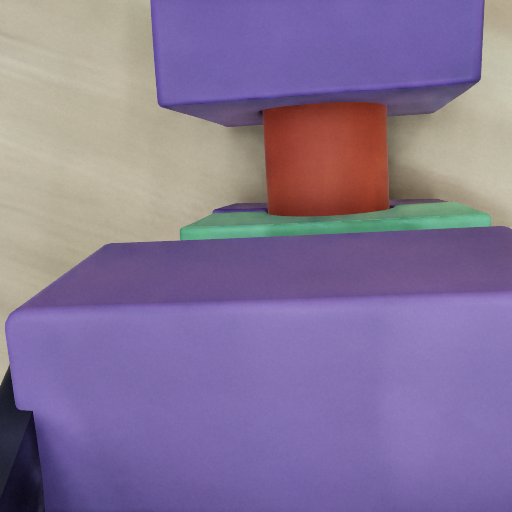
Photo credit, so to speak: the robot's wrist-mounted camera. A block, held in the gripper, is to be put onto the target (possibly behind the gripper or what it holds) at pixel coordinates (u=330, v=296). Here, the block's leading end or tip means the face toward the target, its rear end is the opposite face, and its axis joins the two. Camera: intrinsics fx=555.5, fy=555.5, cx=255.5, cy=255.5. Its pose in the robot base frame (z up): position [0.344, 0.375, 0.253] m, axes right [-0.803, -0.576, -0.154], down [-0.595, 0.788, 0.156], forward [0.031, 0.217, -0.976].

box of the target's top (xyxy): [177, 213, 492, 368]
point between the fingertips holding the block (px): (304, 318)
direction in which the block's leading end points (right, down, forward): [0.05, -0.25, 0.97]
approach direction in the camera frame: [0.15, -0.16, 0.98]
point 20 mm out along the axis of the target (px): (328, 318)
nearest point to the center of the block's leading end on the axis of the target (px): (327, 330)
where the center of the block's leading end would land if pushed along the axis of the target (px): (311, 295)
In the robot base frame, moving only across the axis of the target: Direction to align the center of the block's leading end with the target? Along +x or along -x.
-x
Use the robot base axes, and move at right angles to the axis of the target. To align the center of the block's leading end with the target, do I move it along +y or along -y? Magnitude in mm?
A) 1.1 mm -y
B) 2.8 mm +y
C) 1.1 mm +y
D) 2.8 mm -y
D
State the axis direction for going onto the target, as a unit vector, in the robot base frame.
[0.00, 0.00, -1.00]
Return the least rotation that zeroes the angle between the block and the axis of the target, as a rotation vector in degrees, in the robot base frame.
[1, 8, 0]
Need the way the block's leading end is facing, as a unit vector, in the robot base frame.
[0.14, -0.02, -0.99]
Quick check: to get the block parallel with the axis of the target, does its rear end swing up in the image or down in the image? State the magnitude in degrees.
up, 5 degrees
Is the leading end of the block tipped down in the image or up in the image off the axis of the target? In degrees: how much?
up, 5 degrees
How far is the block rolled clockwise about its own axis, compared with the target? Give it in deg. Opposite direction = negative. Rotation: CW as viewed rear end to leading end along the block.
1
